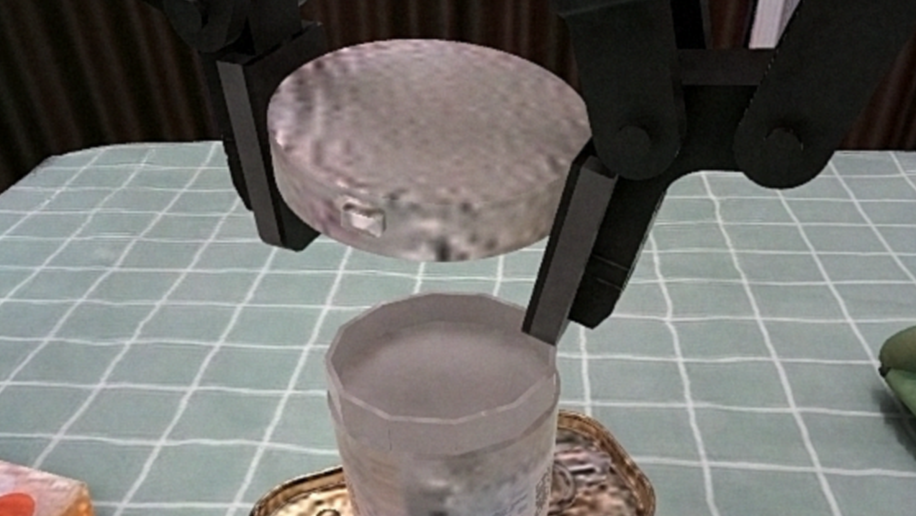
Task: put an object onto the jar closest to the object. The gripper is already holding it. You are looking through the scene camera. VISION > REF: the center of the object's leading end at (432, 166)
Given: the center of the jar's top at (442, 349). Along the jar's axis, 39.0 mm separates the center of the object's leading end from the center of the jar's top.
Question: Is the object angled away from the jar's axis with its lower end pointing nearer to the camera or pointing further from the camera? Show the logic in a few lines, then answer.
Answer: Lower end at (432, 166)
10 mm back along its center line: (433, 113)
If it were straight, that would be at (428, 109)
The difference has a component of 3.5 px nearer to the camera
At about 1.93 px/mm, that's 3.5 / 1.93 = 1.8 mm
Its upper end leans asin(1.8 / 10) = 10° that way, so its lower end points further from the camera
Answer: further

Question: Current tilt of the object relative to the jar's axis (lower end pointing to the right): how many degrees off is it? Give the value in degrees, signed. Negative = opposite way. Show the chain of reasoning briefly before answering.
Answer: Lower end at (432, 166)
10 mm back along its center line: (433, 113)
If it were straight, that would be at (428, 109)
The difference has a component of 4.6 px to the right
At about 5.93 px/mm, that's 4.6 / 5.93 = 0.8 mm
Its upper end leans asin(0.8 / 10) = 5° that way, so its lower end points to the left
Answer: -5

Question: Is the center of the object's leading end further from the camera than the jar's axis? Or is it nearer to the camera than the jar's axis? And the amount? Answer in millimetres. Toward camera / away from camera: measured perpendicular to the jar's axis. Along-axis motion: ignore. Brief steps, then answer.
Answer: Lower end at (432, 166), jar at (442, 349)
Gap along the axis ≈ 39.0 mm
Pushed straight on, it lands at (442, 347)
Its miss has a component of 1.5 px further from the camera
Scale that way ≈ 2.72 px/mm
Offset = 1.5 / 2.72 = 0.6 mm
Answer: further, 0.6 mm
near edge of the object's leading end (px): (435, 263)
